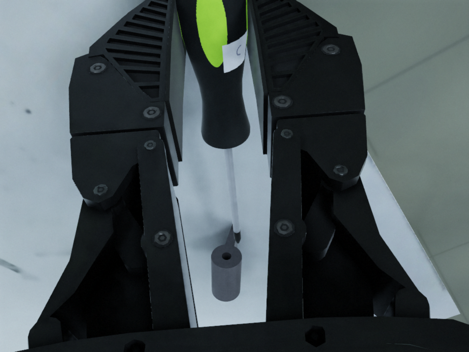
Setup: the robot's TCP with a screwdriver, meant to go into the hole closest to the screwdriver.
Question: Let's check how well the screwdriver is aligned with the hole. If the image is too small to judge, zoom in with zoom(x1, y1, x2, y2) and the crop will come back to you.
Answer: zoom(200, 200, 300, 300)
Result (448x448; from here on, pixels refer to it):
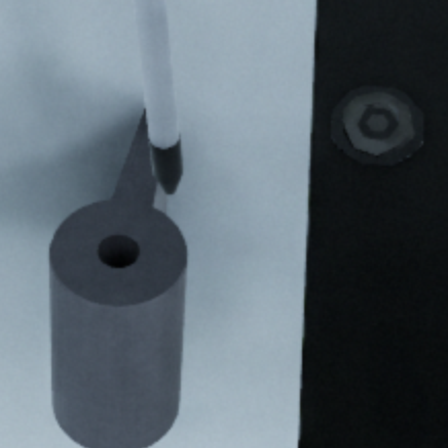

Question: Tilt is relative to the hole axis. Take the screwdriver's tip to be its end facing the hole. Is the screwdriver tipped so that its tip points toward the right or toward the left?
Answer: Its tip points toward the right.

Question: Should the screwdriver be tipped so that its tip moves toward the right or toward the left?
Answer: Its tip should move toward the left.

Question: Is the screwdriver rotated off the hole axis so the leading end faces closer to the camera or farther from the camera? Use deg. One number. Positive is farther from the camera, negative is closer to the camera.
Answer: 9.4

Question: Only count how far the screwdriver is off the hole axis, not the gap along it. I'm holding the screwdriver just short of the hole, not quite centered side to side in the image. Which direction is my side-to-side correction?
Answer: Leftward.

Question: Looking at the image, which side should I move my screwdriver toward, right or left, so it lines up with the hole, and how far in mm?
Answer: Left, 7.6 mm
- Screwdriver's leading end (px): (170, 191)
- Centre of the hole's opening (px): (118, 251)
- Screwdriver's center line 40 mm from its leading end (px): (153, 31)
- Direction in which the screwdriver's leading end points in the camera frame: [0.06, 0.65, 0.75]
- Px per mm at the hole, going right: 6.4
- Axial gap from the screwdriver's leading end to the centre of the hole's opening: 0.0165 m
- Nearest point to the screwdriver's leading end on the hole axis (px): (119, 180)
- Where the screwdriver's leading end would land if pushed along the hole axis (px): (167, 261)
